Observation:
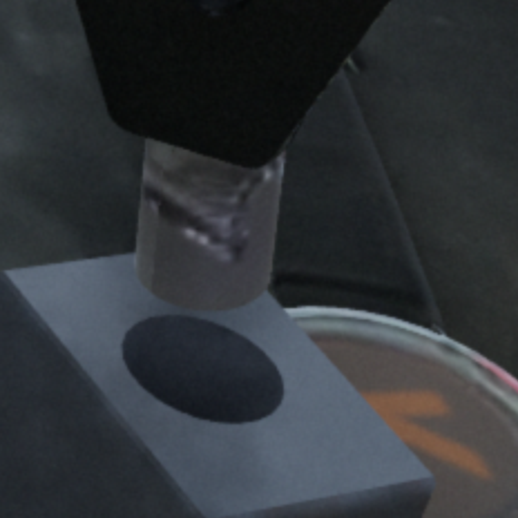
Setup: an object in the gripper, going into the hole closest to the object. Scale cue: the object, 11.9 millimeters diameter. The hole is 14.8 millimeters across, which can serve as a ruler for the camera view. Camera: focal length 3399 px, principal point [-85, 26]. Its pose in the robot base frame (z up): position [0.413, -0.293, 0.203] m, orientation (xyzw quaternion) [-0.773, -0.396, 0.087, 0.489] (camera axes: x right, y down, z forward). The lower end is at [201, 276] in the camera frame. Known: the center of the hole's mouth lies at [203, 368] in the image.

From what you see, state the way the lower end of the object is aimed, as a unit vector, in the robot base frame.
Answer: [0.19, 0.11, -0.98]
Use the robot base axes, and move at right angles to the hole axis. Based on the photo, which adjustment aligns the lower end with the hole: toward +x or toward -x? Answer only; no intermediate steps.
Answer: +x
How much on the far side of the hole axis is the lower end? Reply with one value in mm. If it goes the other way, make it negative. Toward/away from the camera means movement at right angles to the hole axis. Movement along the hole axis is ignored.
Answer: 5
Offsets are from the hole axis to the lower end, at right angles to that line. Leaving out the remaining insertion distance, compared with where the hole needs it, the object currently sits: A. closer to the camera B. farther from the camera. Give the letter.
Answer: B
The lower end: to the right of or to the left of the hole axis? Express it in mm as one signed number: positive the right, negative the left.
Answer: -3
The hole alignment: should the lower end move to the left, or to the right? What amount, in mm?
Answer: Right, 3 mm
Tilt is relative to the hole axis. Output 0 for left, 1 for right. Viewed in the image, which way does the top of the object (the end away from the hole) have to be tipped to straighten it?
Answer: 1
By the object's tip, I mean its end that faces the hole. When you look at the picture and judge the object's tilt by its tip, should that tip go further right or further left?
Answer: The tip should go further left.
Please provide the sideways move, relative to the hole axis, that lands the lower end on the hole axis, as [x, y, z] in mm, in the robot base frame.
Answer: [5.2, -3.2, 0.0]
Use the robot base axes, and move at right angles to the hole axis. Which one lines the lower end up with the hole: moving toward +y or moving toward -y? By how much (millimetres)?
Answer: -y, 3 mm
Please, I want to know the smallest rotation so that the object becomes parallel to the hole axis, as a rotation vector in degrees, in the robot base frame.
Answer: [-6, 11, 0]
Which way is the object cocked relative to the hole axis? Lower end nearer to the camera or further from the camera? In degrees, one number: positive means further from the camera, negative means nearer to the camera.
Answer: -0.1
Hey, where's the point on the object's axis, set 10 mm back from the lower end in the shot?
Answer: [211, 179]
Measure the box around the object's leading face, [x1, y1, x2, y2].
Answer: [133, 240, 269, 313]
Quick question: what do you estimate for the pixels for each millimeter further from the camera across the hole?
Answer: 6.5
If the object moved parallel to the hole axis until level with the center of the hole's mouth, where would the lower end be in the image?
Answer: [183, 324]
